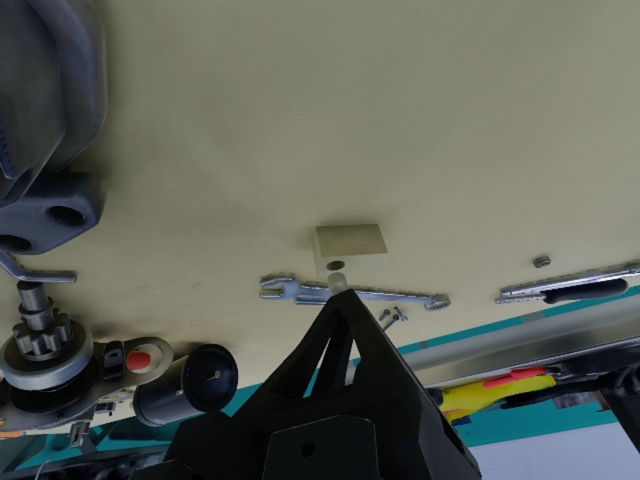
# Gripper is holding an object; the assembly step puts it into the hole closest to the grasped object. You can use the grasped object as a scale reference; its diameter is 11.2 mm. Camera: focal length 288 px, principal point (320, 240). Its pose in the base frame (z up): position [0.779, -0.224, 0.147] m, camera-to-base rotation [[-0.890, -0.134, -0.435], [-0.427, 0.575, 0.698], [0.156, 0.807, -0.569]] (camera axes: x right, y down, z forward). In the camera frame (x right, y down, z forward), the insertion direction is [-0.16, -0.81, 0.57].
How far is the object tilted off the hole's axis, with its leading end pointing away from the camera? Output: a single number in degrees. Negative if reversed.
21

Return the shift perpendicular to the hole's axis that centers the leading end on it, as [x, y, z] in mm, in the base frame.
[-1.1, -0.4, 0.0]

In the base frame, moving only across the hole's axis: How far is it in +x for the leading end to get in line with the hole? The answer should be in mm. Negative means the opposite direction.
-1.1

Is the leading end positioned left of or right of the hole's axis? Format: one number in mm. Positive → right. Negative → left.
-1.1

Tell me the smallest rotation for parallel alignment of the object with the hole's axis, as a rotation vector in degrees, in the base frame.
[-17, -11, 0]
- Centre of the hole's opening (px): (335, 265)
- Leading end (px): (336, 279)
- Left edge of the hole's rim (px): (326, 267)
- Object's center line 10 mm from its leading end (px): (339, 291)
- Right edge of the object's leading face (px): (345, 277)
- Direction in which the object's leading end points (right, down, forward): [-0.10, -0.56, 0.82]
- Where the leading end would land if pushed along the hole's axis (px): (333, 265)
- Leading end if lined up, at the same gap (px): (338, 279)
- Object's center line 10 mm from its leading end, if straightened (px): (339, 294)
